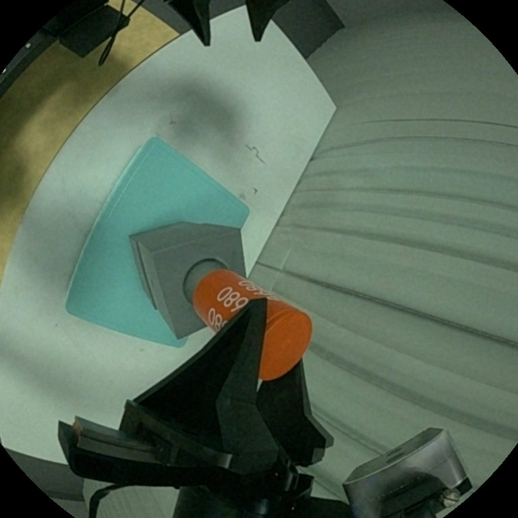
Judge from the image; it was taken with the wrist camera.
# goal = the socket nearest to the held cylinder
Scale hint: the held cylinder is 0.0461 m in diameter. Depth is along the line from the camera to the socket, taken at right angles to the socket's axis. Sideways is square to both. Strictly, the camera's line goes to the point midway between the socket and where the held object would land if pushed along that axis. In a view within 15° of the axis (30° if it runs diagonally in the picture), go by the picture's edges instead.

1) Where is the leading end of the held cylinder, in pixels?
(218,295)
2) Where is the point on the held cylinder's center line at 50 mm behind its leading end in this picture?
(254,324)
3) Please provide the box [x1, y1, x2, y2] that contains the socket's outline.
[183, 258, 230, 308]
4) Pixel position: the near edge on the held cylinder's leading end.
(198,282)
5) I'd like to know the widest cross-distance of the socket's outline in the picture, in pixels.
53 px
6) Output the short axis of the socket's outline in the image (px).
44 px
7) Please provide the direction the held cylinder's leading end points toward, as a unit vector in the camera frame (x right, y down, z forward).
[-0.60, -0.25, 0.76]
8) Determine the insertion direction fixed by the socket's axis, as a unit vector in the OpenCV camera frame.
[-0.64, -0.20, 0.74]
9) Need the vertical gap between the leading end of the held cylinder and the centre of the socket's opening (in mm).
32 mm
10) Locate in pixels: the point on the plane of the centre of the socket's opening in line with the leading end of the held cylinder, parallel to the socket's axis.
(201,284)
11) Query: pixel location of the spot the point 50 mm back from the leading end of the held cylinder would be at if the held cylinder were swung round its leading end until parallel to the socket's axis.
(257,321)
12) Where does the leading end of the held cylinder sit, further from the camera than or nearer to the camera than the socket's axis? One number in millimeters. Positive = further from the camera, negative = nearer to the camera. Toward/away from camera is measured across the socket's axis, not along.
-6
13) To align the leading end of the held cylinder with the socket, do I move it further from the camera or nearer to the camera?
further
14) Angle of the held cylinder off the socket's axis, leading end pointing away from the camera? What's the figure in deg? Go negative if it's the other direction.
0
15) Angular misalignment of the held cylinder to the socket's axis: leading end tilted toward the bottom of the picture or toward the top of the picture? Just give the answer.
up
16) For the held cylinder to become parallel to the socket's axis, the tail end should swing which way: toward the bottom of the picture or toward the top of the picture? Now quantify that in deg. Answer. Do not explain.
up, 4°
